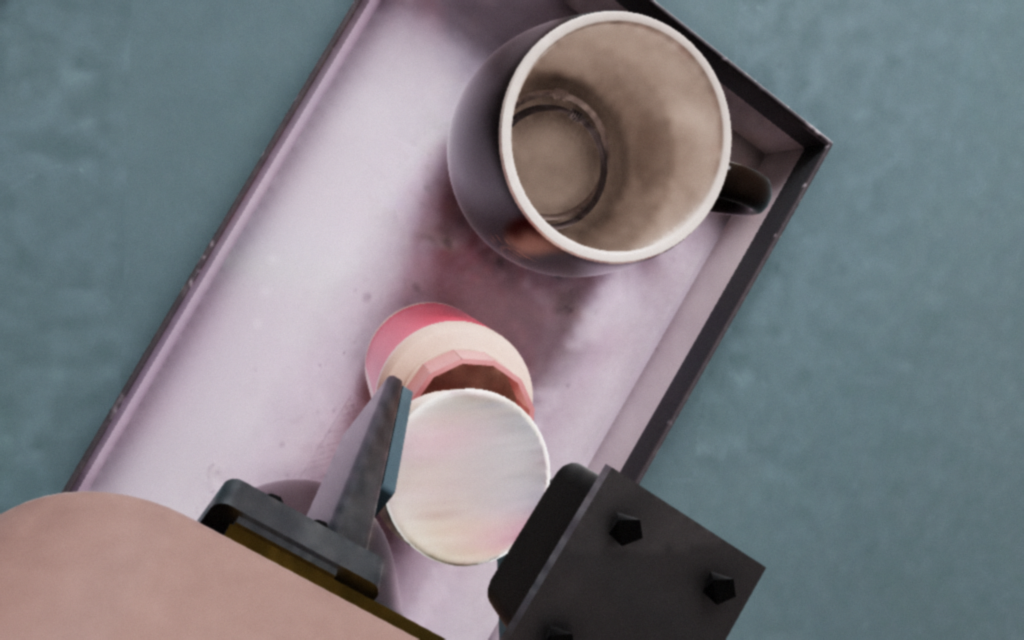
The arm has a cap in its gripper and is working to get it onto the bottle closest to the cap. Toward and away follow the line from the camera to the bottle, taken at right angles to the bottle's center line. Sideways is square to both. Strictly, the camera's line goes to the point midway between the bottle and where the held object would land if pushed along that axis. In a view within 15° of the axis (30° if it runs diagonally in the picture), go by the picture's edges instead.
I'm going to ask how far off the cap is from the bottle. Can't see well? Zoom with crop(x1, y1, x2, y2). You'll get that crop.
crop(250, 330, 560, 640)
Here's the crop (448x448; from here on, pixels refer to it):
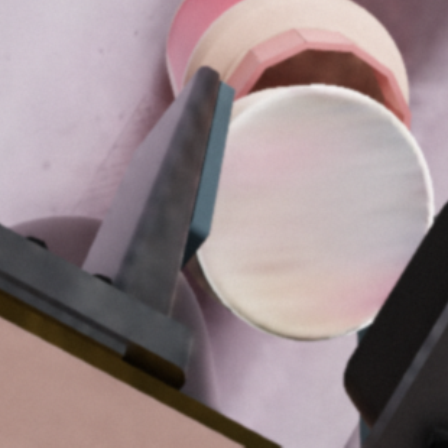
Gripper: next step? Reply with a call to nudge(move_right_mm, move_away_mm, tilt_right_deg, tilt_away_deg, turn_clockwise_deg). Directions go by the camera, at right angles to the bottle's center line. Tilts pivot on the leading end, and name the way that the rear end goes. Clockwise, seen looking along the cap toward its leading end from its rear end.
nudge(11.7, -4.3, -14, 7, 0)
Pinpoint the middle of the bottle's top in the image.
(320, 133)
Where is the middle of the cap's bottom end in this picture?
(286, 203)
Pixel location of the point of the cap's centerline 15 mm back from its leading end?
(313, 210)
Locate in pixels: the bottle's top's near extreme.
(273, 55)
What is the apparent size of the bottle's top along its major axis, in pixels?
188 px
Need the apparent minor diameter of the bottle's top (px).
176 px
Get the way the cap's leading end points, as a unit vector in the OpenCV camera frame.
[-0.37, 0.11, 0.92]
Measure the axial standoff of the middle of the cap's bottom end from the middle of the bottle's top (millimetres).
9.9 mm
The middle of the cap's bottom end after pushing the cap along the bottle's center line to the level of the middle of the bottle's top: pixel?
(278, 186)
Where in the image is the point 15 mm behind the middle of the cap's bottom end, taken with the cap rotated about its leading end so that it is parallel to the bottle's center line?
(300, 231)
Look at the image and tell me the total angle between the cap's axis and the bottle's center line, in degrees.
15°
